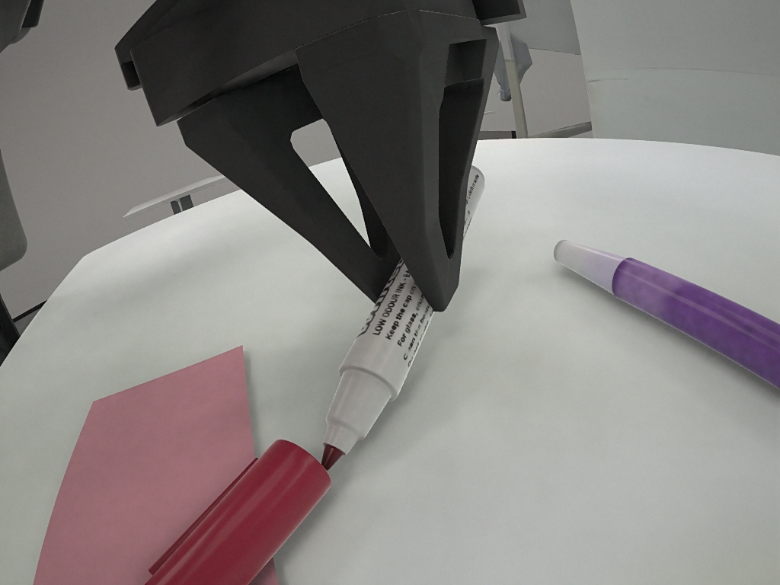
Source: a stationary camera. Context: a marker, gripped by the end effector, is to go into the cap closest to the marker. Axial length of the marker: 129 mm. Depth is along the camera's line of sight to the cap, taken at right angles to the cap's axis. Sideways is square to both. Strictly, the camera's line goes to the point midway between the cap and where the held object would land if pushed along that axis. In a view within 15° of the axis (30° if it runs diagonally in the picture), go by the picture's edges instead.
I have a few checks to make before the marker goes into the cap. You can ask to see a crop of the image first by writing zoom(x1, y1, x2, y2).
zoom(270, 350, 470, 550)
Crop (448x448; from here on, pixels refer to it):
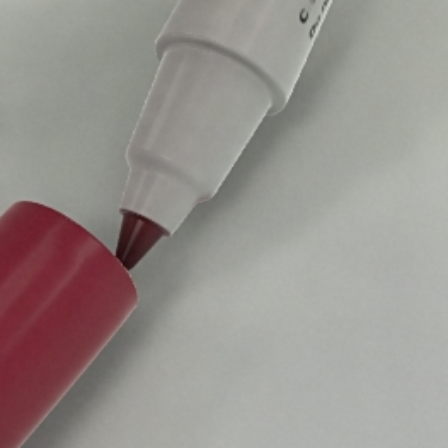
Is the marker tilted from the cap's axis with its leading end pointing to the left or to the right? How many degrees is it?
right, 11°
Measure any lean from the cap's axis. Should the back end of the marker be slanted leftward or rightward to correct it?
It should be slanted rightward.
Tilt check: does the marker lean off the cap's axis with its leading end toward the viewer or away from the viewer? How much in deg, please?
away, 13°
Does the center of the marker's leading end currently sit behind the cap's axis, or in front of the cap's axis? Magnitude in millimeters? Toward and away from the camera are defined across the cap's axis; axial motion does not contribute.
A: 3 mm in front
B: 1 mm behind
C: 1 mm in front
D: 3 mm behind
D
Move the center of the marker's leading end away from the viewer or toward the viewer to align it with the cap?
toward
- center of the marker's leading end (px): (118, 274)
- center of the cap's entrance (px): (72, 256)
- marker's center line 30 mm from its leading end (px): (235, 43)
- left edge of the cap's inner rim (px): (17, 211)
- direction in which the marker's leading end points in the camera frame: [-0.38, 0.70, -0.60]
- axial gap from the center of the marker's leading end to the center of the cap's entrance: 3 mm
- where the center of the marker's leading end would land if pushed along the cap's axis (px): (102, 294)
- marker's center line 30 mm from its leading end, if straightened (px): (258, 93)
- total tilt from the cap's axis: 17°
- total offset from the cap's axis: 6 mm
